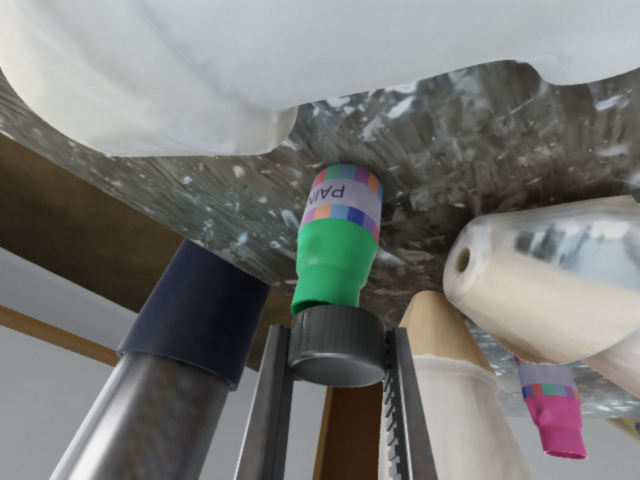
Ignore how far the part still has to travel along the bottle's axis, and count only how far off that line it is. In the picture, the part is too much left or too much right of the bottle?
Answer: Too much right
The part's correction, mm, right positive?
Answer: -6.7 mm
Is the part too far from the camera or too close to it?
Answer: Too close to the camera, by 7.5 mm.
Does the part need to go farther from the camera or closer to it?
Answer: Farther from the camera, by 7.5 mm.
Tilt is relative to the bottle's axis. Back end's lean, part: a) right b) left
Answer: a
